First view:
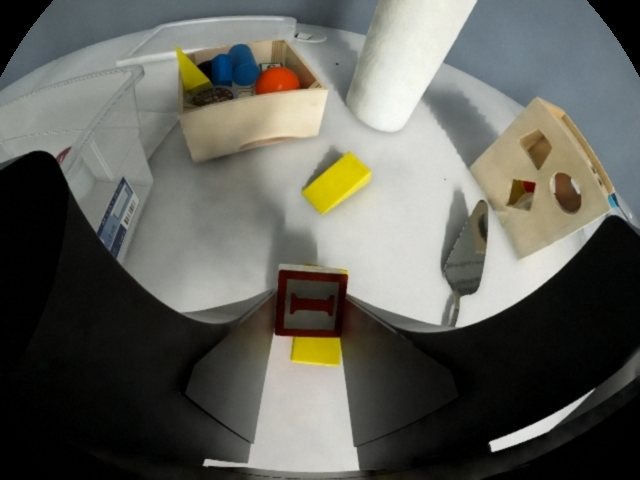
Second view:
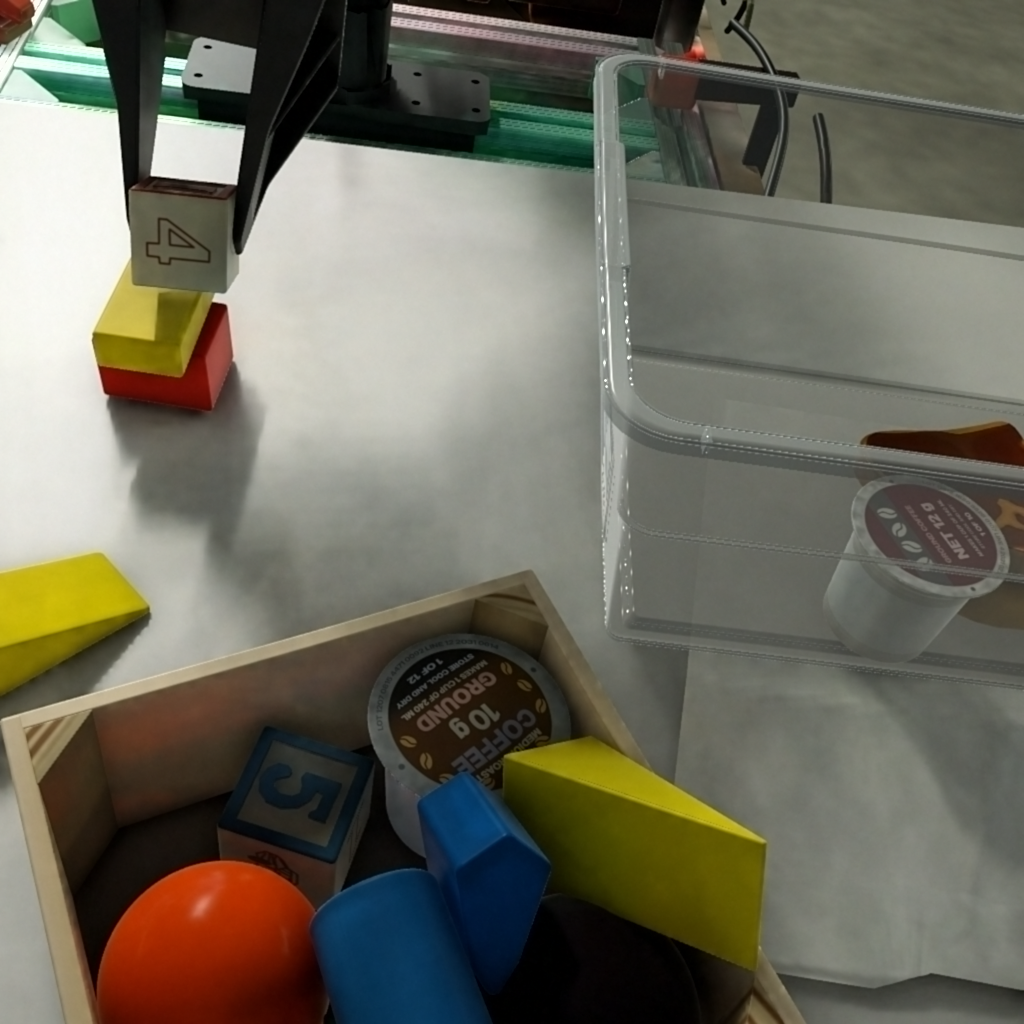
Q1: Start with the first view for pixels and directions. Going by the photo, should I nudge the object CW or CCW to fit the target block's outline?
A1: Nudge it 5° CW.

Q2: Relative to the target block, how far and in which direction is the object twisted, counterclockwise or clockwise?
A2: It's twisted 5° counterclockwise.

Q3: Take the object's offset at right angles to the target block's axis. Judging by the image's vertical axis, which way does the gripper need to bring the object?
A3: Down

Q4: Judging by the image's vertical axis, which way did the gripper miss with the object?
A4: Up

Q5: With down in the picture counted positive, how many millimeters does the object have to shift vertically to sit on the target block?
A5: 10.8 mm

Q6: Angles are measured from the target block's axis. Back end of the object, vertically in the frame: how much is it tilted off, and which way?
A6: 23°, down

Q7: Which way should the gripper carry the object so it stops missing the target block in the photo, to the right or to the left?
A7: It should carry it to the right.

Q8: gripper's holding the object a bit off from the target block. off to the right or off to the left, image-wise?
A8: to the left

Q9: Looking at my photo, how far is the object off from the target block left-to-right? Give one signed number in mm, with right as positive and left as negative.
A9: -11.4 mm
